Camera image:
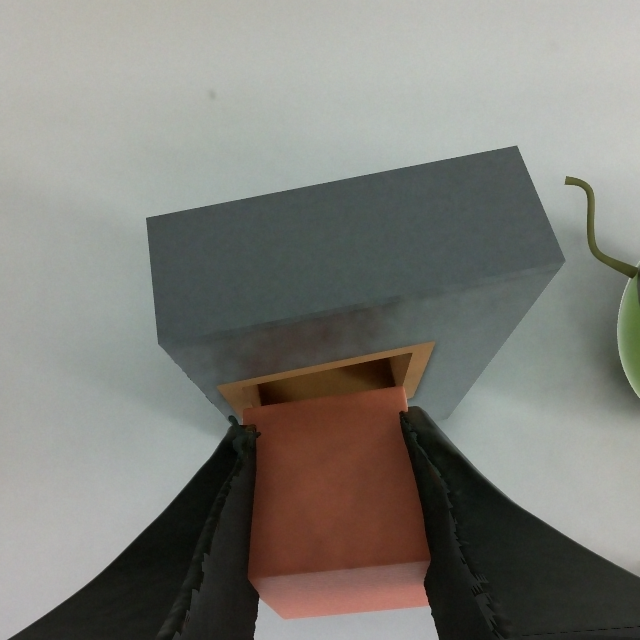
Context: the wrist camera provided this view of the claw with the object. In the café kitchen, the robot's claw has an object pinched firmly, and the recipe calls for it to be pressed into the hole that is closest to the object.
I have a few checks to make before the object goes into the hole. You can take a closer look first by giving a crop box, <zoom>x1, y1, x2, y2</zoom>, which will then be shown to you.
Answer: <zoom>160, 300, 500, 640</zoom>
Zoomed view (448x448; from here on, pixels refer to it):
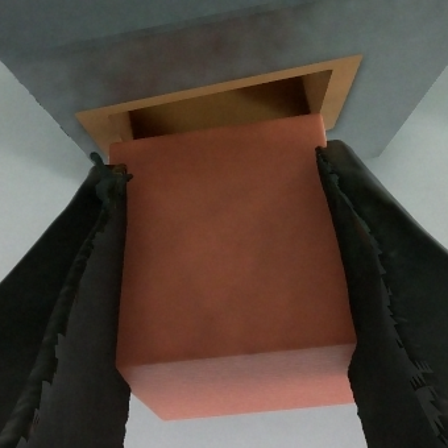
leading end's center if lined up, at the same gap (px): (234, 172)
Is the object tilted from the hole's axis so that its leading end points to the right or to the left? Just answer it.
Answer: right
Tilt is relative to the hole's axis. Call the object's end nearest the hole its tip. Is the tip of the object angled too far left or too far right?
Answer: Too far right
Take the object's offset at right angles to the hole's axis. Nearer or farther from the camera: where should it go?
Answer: nearer
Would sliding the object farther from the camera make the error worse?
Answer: Yes
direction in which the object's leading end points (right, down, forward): [-0.04, -0.77, 0.63]
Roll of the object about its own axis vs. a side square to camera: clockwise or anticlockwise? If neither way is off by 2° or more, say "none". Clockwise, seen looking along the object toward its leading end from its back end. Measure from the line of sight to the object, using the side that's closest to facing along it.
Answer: anticlockwise
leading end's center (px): (232, 176)
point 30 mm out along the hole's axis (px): (261, 297)
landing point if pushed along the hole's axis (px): (222, 126)
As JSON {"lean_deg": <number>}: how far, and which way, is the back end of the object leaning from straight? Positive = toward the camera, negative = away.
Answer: {"lean_deg": 17}
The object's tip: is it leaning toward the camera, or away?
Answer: away
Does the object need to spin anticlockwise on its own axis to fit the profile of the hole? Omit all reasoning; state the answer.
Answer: no
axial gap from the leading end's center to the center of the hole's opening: 9.2 mm
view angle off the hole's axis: 75°
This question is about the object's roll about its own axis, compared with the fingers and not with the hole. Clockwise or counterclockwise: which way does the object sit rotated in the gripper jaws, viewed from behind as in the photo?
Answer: Counterclockwise
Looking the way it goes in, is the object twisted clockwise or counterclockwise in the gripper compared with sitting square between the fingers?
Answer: It's twisted counterclockwise in the gripper.
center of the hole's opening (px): (223, 122)
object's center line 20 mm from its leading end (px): (240, 288)
